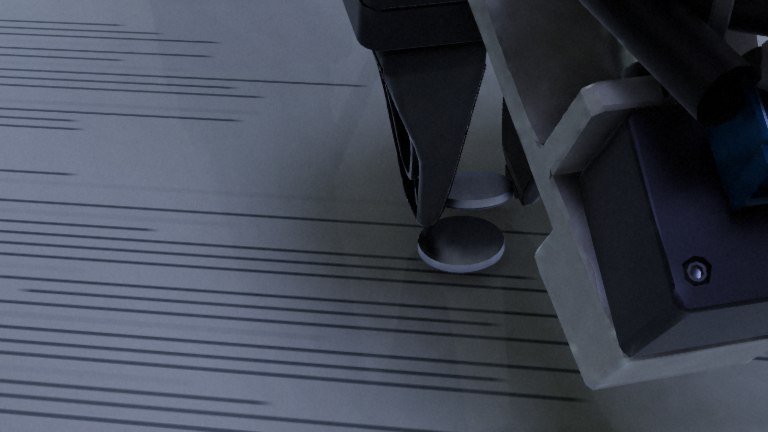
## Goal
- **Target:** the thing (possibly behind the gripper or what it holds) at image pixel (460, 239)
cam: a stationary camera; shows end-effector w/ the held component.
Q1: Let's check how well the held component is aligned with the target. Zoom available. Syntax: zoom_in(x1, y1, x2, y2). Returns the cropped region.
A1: zoom_in(420, 130, 580, 290)
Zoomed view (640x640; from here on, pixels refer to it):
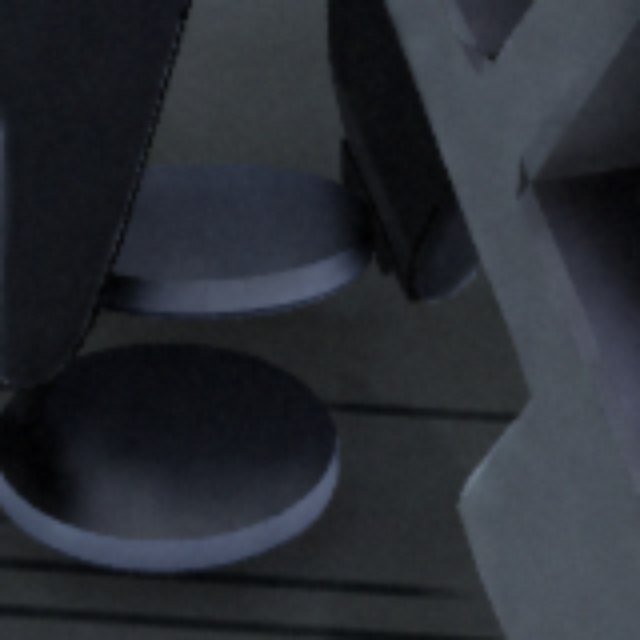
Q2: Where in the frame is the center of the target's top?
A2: (163, 437)
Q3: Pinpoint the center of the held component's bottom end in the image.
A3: (204, 269)
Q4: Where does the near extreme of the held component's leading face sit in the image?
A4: (205, 331)
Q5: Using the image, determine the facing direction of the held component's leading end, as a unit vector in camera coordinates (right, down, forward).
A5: [0.05, 0.93, 0.37]
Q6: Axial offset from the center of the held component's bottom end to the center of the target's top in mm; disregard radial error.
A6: 4 mm
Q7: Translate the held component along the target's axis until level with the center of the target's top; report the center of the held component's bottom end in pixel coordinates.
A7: (204, 321)
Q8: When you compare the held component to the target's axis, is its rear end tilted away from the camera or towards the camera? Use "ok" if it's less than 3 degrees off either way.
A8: Away
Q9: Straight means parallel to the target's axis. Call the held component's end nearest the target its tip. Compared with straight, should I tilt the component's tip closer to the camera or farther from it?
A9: Farther from the camera.
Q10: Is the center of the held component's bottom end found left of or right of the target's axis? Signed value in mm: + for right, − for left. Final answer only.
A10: +2
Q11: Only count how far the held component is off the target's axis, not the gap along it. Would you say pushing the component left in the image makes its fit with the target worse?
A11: No
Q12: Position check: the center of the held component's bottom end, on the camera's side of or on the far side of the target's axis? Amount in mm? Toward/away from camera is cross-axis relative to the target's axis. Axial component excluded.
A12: 12 mm to the far side
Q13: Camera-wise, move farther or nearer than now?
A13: Nearer
